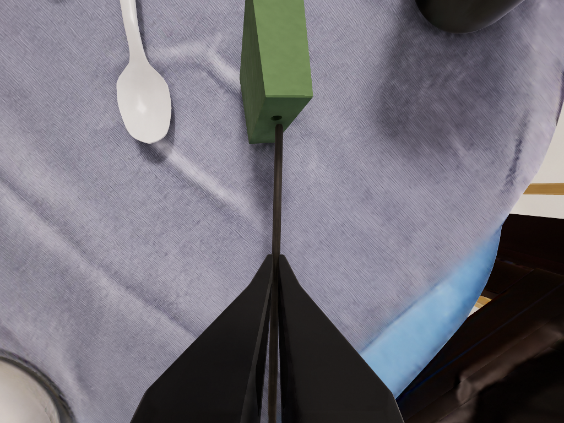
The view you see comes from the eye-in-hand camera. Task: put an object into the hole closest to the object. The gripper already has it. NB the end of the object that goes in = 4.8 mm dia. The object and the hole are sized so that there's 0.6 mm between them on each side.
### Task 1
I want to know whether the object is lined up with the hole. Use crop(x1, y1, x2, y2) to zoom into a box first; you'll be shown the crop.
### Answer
crop(230, 90, 330, 190)
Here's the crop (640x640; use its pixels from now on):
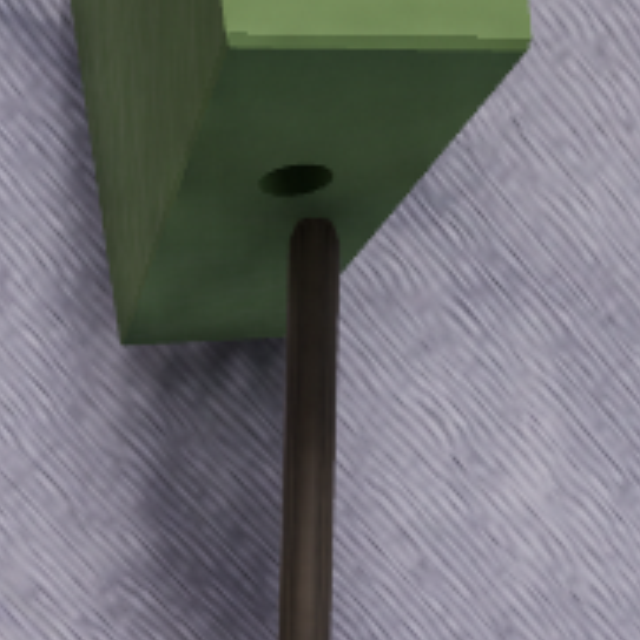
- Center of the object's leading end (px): (315, 224)
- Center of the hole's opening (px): (295, 180)
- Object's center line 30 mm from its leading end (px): (306, 580)
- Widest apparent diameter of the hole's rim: 77 px
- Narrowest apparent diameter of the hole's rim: 30 px
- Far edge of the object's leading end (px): (316, 232)
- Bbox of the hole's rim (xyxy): [257, 164, 333, 196]
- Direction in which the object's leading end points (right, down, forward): [0.03, -0.99, -0.14]
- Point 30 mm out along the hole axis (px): (343, 566)
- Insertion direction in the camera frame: [-0.13, -0.98, -0.12]
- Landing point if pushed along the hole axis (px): (314, 216)
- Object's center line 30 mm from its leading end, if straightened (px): (358, 577)
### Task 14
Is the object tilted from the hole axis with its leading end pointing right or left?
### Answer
Right
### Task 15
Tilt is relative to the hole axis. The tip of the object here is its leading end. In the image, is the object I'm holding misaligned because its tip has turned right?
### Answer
Yes
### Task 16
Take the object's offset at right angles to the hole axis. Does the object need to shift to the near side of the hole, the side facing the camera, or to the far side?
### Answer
near
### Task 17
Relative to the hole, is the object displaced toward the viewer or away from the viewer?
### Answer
Away from the viewer
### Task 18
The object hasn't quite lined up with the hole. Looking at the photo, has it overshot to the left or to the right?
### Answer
It has overshot to the right.
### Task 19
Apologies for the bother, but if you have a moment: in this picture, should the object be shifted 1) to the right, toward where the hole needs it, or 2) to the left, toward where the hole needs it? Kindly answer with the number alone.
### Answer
2
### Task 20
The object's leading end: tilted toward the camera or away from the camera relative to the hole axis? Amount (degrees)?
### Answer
Toward, 1°
